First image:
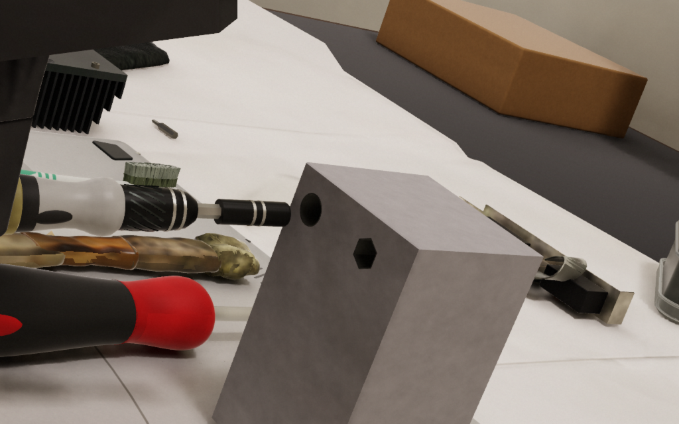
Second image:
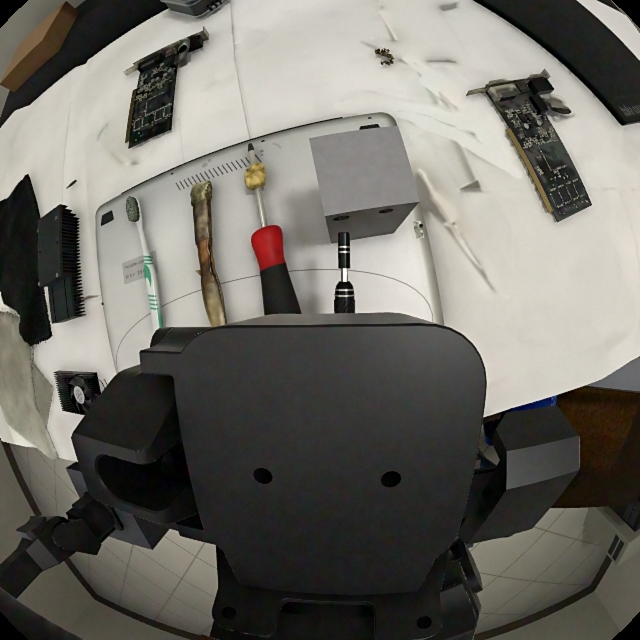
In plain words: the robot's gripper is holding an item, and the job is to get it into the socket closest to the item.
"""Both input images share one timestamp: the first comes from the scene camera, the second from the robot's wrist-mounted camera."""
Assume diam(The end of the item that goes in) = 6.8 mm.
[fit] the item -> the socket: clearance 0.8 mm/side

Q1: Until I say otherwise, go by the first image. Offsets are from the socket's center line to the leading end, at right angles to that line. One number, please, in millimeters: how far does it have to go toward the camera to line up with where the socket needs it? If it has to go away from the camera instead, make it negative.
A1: +0.9 mm
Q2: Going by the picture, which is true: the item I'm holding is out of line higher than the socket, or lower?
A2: lower
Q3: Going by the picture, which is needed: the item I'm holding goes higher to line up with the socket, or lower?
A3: higher
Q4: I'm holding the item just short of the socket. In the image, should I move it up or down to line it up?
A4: up
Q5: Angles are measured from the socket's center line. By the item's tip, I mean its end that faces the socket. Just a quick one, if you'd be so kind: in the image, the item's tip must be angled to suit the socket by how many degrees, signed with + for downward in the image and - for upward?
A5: +2°
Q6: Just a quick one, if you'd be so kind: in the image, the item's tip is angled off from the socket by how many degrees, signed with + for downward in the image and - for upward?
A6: -2°
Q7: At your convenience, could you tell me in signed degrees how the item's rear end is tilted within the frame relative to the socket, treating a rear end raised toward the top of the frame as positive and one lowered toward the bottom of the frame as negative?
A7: -2°
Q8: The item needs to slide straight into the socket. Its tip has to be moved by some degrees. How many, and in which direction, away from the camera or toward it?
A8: 12 degrees, away from the camera.
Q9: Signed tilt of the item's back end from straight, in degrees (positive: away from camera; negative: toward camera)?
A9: +12°
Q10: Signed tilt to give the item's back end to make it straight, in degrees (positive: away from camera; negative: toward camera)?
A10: -12°
